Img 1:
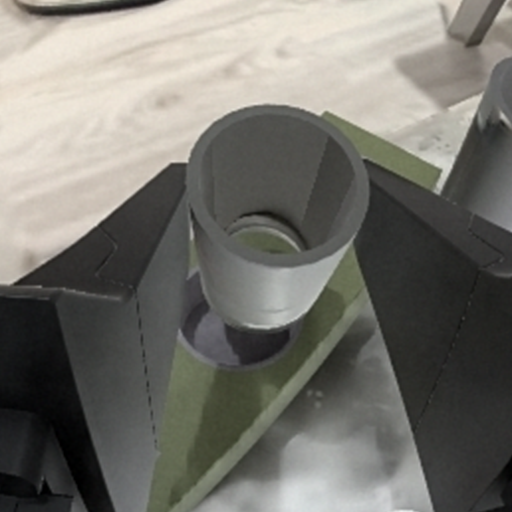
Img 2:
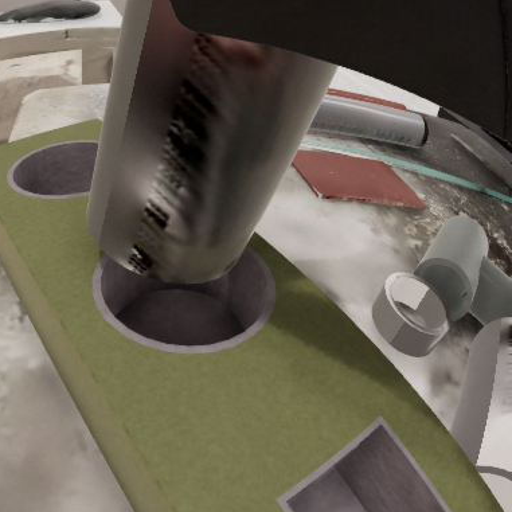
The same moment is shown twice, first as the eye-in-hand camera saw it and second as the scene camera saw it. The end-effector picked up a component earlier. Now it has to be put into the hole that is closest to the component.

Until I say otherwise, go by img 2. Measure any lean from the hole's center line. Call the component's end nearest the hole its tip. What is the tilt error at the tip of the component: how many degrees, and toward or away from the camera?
2° away from the camera

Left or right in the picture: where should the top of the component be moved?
Left

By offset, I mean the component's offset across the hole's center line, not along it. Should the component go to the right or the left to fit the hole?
It should go to the right.

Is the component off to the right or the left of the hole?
It's off to the left.

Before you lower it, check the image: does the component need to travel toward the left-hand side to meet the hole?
No

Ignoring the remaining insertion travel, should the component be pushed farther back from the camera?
No.

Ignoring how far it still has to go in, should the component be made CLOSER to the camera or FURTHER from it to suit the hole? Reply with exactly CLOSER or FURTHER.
CLOSER
